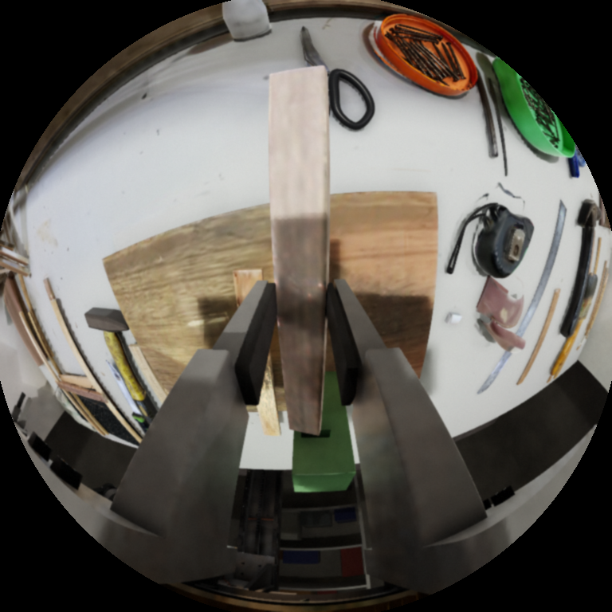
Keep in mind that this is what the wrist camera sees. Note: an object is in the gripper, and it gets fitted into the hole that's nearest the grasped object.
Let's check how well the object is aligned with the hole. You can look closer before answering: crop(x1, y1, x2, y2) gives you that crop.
crop(250, 360, 360, 470)
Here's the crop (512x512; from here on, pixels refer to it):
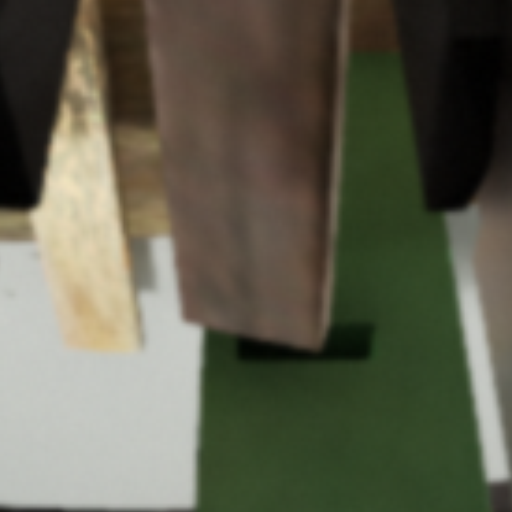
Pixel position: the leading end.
(255,322)
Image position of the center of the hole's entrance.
(307,342)
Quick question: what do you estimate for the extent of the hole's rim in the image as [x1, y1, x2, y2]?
[236, 323, 378, 361]
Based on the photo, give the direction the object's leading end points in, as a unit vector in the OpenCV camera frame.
[0.01, 0.90, 0.45]
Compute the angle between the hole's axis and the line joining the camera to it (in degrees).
30 degrees
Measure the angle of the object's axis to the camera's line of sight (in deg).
31 degrees
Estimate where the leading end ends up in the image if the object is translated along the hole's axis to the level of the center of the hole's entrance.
(255,357)
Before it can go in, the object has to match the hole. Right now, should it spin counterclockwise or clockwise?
counterclockwise
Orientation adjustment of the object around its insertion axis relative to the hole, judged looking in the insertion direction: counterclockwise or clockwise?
counterclockwise
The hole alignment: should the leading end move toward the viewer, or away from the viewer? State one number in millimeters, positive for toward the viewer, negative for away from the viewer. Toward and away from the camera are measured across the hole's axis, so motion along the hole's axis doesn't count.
-2.8
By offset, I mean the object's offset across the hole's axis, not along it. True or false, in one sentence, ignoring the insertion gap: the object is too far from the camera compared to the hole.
False, it is not too far from the camera.
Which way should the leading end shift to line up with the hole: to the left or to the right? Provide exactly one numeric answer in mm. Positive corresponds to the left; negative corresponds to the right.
-7.3
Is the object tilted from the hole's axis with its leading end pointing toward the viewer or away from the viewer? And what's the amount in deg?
Away, 1 degree
